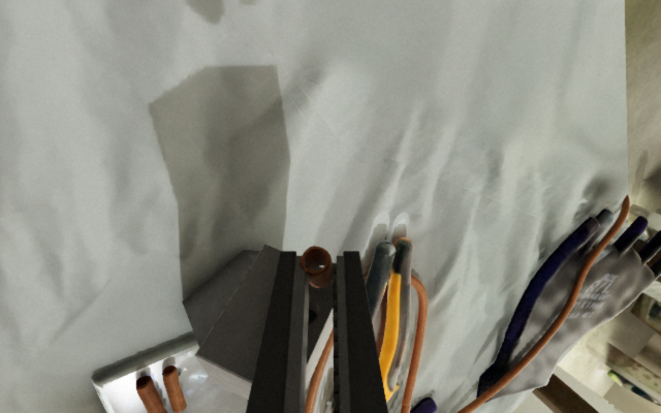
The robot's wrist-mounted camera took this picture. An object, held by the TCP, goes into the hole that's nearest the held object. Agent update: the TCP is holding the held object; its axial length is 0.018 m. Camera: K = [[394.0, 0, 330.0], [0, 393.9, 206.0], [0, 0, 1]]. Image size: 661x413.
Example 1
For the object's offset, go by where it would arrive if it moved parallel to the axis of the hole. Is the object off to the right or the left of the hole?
It's off to the right.
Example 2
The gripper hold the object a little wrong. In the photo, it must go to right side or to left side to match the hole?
Left side
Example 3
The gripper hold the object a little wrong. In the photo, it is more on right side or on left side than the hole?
Right side
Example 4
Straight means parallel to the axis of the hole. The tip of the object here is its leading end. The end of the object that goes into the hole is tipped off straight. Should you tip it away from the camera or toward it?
toward
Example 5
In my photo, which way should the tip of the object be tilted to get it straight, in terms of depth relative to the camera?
Toward the camera
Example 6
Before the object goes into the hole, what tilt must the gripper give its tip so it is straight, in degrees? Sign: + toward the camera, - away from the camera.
+13.5°
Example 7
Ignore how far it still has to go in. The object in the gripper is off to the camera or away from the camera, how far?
Away from the camera, 2.5 mm.
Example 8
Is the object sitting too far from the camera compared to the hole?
Yes
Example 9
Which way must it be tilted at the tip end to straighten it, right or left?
left
